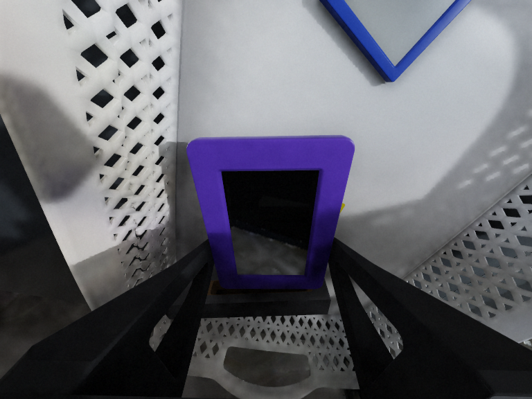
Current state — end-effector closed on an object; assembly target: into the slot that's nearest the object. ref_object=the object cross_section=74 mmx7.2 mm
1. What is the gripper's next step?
Tilt the object's tail end 4 deg left and 2 deg closer to the camera, pivoting on its leading end. Move the object 9.3 mm left and 8.7 mm farther from the camera. Then push it straight in.
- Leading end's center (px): (270, 285)
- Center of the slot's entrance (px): (258, 285)
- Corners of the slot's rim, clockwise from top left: (213, 280), (305, 277), (308, 291), (209, 294)
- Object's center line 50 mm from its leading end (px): (270, 234)
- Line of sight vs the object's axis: 33 deg
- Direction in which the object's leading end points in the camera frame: [0.02, 0.86, 0.51]
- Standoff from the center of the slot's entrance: 12.4 mm
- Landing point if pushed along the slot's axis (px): (271, 294)
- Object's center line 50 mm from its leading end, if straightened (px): (265, 237)
